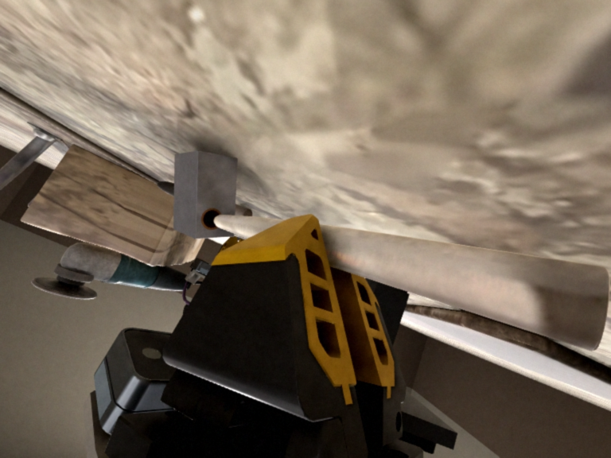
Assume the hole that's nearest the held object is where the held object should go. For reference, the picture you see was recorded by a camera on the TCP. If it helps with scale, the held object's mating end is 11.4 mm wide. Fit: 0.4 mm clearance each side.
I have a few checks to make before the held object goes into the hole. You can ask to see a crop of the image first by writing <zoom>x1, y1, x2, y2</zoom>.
<zoom>180, 180, 280, 280</zoom>
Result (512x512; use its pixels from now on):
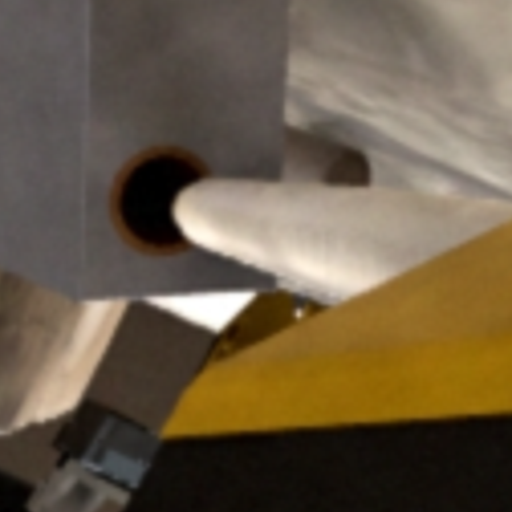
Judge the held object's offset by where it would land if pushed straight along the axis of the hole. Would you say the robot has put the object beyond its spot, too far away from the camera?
Yes
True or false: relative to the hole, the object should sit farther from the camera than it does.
False
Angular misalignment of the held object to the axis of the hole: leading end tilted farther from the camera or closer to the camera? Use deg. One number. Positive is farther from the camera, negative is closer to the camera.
-1
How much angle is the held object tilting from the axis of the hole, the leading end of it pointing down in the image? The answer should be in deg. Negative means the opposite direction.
1
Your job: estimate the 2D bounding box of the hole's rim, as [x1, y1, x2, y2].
[119, 155, 208, 246]
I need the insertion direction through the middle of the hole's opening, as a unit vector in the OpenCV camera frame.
[-0.70, -0.15, 0.70]
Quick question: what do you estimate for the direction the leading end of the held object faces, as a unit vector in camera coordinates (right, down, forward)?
[-0.72, -0.13, 0.68]
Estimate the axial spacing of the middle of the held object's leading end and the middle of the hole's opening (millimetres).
0.1
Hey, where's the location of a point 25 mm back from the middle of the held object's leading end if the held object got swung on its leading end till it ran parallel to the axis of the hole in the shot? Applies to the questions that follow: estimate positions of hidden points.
[287, 233]
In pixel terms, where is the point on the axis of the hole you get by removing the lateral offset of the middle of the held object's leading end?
[165, 201]
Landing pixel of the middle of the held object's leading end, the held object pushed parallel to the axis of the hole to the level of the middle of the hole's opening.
[193, 208]
